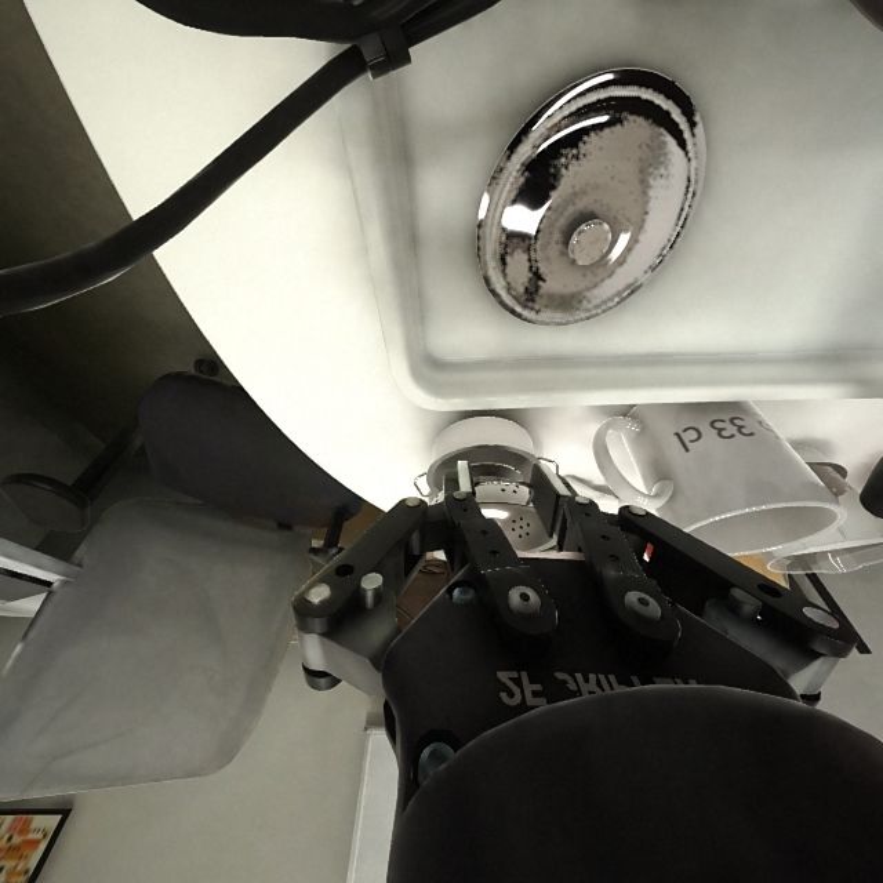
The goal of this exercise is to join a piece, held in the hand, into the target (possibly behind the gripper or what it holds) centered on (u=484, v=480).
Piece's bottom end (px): [484, 483]
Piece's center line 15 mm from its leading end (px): [485, 501]
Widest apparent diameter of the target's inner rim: 107 px
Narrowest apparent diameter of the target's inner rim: 56 px
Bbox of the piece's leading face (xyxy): [447, 462, 523, 499]
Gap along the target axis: 19.2 mm
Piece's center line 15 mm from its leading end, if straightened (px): [486, 501]
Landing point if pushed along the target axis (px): [483, 462]
